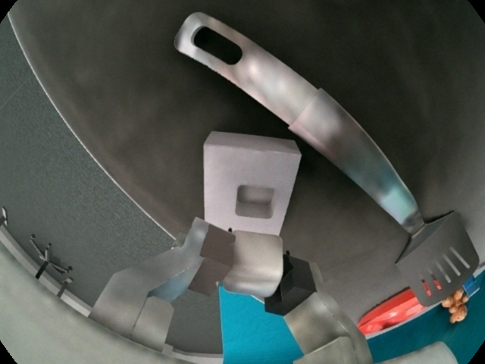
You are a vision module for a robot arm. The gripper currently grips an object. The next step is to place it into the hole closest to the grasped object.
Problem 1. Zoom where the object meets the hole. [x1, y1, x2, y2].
[140, 130, 330, 320]
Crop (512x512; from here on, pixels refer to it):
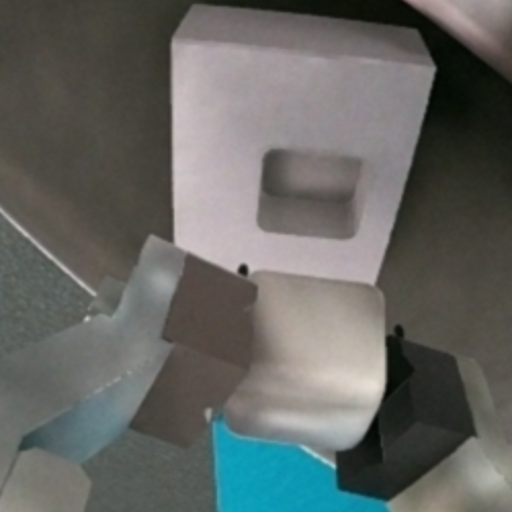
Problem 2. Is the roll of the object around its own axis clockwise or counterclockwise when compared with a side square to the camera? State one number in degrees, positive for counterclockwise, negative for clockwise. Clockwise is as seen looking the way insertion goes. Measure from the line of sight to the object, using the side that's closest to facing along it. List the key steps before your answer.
Across its leading end, its midline runs from [245, 299] to [371, 315]
Square to the camera, that would run from [245, 301] to [372, 313]
So it's rolled about 3° clockwise
Answer: -3
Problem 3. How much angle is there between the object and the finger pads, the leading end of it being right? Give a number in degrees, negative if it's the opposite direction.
0
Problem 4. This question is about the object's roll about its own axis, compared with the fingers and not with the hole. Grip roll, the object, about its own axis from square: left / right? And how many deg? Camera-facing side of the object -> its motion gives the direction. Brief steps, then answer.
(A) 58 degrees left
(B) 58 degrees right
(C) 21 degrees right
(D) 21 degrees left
Across its leading end, its midline runs from [245, 299] to [371, 315]
Square in the fingers, that would run from [251, 285] to [363, 328]
So it's rolled about 21° left
Answer: D
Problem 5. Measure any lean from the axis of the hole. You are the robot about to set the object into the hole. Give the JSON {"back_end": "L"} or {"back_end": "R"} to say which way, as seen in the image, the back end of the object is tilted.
{"back_end": "L"}
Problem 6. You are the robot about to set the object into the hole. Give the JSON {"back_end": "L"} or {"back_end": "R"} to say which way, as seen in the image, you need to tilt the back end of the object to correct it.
{"back_end": "R"}
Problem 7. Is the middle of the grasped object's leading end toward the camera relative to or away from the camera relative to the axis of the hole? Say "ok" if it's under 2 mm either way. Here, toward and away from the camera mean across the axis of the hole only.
ok
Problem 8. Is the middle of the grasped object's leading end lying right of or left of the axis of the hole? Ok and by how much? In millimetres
left, 0.4 mm
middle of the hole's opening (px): [312, 197]
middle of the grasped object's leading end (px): [309, 308]
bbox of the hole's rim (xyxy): [255, 146, 376, 241]
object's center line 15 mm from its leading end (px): [298, 401]
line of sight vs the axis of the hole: 38 degrees
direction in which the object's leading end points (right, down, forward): [0.12, -0.55, 0.82]
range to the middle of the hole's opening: 9.4 cm
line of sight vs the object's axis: 52 degrees
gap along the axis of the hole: 25.4 mm
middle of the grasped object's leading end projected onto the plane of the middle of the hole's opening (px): [310, 195]
